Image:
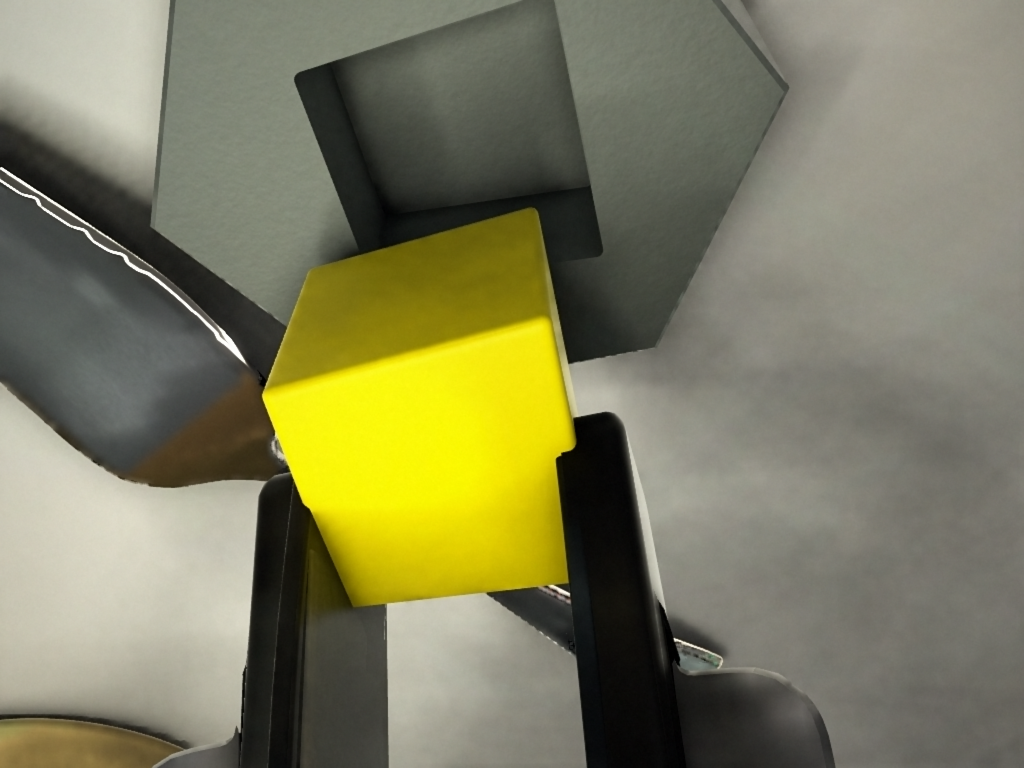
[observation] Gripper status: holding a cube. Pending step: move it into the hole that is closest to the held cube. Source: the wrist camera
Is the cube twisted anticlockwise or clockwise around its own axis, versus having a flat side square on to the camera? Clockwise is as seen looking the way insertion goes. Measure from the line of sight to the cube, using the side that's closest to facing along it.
anticlockwise
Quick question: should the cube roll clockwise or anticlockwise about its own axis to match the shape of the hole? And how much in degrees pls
anticlockwise, 1.6°
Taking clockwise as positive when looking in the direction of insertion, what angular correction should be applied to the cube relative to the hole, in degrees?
-1.6°
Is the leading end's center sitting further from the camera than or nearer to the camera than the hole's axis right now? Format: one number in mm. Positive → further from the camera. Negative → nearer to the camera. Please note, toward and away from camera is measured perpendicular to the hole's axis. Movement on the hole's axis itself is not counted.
+21.5
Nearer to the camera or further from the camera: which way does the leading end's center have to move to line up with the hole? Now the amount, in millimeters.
nearer, 21.5 mm
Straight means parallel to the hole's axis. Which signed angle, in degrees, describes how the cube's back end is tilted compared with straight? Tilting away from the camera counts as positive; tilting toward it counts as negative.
-9.9°
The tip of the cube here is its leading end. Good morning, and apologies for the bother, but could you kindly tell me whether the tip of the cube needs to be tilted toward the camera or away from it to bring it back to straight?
Toward
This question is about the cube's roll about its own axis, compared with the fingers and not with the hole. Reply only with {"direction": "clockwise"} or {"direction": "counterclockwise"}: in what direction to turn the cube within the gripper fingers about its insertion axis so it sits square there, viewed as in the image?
{"direction": "counterclockwise"}
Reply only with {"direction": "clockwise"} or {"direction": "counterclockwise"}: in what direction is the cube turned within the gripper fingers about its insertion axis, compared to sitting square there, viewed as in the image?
{"direction": "clockwise"}
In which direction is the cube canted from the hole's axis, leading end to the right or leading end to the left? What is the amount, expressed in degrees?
right, 0.5°
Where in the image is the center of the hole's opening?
(456, 162)
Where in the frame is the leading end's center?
(449, 345)
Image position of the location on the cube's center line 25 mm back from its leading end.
(441, 463)
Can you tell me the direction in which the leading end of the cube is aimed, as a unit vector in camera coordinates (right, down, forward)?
[-0.02, -0.50, 0.86]
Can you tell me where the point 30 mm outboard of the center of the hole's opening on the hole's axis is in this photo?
(448, 321)
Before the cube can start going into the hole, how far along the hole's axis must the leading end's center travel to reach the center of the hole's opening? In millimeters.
6.1 mm
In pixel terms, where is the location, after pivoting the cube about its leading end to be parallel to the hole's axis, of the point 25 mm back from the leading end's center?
(441, 496)
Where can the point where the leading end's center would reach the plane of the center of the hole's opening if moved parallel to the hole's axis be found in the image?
(450, 316)
